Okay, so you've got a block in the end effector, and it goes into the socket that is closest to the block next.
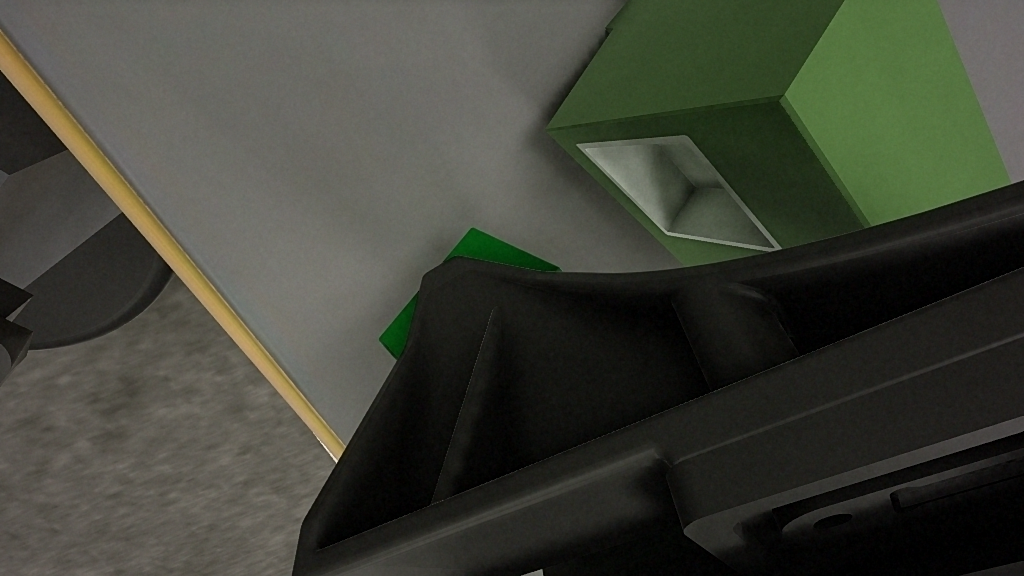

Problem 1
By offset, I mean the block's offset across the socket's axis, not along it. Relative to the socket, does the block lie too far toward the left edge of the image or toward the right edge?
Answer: It lies too far toward the left edge.
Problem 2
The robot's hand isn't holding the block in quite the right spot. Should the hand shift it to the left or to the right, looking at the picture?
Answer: It should shift it to the right.
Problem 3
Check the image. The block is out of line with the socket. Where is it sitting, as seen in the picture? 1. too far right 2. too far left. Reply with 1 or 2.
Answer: 2
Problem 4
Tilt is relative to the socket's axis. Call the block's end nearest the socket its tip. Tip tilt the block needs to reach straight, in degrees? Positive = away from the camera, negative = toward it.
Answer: -4°
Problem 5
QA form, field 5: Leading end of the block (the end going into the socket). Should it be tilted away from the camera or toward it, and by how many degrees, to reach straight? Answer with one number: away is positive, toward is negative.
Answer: -4°
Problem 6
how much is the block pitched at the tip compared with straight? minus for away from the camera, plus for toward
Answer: -4°
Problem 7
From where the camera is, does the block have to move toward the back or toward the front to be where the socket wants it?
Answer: front
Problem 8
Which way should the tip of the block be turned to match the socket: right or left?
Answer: Left
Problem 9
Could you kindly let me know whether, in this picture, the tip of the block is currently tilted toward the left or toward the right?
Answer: The tip is tilted toward the right.
